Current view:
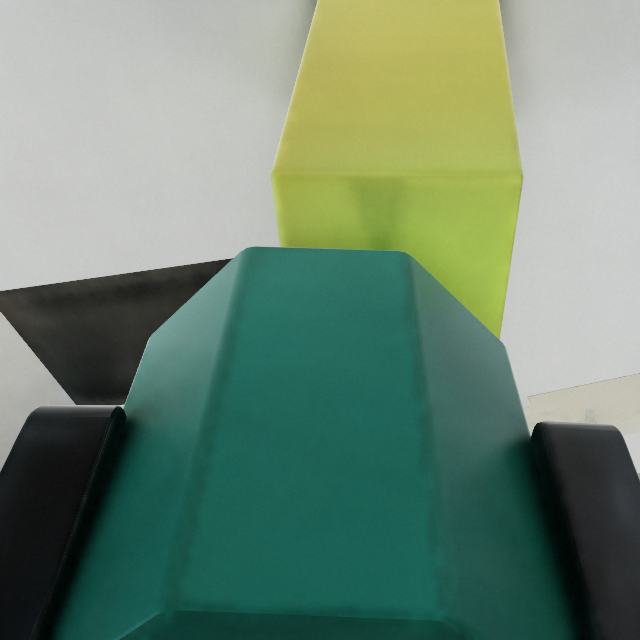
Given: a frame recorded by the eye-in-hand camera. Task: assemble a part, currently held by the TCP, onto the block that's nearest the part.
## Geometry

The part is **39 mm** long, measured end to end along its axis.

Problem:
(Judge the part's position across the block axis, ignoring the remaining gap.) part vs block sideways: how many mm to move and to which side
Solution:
6.3 mm, right

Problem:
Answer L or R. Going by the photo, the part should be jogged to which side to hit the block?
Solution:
R

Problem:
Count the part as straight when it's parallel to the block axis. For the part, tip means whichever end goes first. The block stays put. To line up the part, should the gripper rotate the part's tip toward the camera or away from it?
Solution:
Rotate the tip 10° toward the camera.

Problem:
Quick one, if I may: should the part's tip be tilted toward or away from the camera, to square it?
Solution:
Toward

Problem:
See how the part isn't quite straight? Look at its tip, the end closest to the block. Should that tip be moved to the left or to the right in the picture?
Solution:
Right

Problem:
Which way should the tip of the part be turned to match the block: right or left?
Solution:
Right
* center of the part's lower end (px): [328, 396]
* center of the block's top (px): [393, 269]
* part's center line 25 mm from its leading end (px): [320, 595]
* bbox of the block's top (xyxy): [266, 173, 527, 350]
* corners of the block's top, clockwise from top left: [266, 173], [527, 174], [500, 350], [290, 343]
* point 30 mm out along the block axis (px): [381, 465]
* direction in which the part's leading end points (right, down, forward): [0.03, -0.58, 0.82]
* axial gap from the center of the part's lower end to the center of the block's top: 21.7 mm
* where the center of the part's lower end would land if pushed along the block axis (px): [345, 266]
